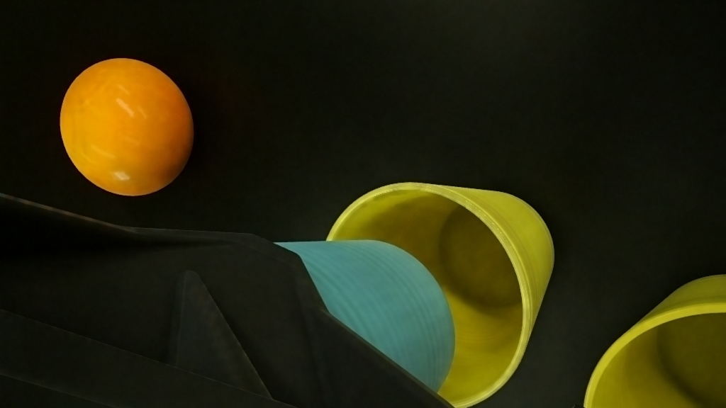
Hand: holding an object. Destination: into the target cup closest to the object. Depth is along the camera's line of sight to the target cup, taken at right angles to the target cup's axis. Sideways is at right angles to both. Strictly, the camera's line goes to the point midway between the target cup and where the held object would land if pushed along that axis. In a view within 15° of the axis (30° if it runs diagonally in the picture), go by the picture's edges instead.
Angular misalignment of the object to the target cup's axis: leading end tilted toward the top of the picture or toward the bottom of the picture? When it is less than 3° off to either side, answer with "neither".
neither
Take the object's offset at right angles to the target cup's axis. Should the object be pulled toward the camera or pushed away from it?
pulled
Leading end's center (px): (376, 324)
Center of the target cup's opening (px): (413, 298)
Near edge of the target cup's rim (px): (502, 244)
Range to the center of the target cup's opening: 19.8 cm
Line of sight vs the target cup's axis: 31°
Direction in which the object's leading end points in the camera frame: [0.52, -0.11, 0.85]
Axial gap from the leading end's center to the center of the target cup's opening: 15.0 mm
